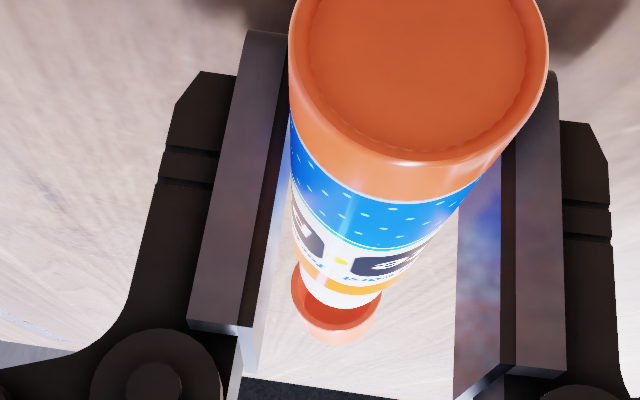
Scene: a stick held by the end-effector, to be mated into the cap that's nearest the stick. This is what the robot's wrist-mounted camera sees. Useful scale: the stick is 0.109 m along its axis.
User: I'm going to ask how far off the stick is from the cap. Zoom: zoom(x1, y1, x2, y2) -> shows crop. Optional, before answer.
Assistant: zoom(250, 90, 540, 380)
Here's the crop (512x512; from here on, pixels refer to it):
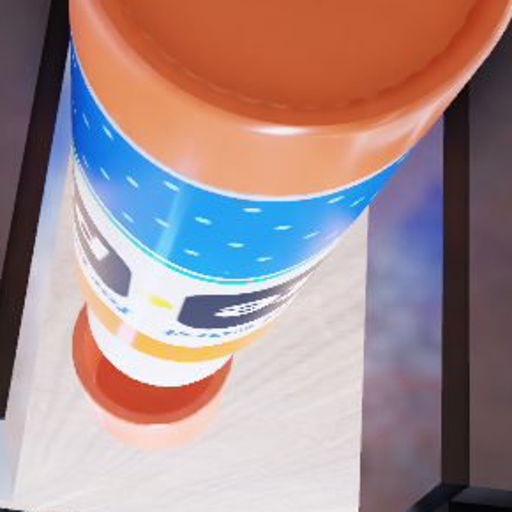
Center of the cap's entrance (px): (152, 345)
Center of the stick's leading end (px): (167, 306)
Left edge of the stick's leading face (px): (87, 305)
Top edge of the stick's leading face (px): (166, 228)
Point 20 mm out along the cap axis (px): (151, 319)
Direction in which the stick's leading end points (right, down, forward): [-0.03, 0.26, 0.96]
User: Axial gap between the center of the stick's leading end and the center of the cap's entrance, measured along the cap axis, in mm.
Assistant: Can't tell exactly from nearly end-on: probably 20 to 42 mm. A look from the side would help.
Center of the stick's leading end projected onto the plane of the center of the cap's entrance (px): (167, 354)
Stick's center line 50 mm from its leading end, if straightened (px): (167, 195)
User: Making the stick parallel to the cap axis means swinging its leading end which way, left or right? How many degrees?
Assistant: Right, 4°
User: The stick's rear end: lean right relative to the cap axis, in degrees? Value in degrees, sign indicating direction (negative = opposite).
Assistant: +4
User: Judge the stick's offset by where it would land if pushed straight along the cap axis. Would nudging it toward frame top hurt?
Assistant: No
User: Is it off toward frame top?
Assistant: No
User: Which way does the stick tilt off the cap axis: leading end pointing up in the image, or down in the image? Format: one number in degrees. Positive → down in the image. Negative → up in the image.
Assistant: -1
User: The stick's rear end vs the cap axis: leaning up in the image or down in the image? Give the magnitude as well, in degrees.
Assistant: Down, 1°
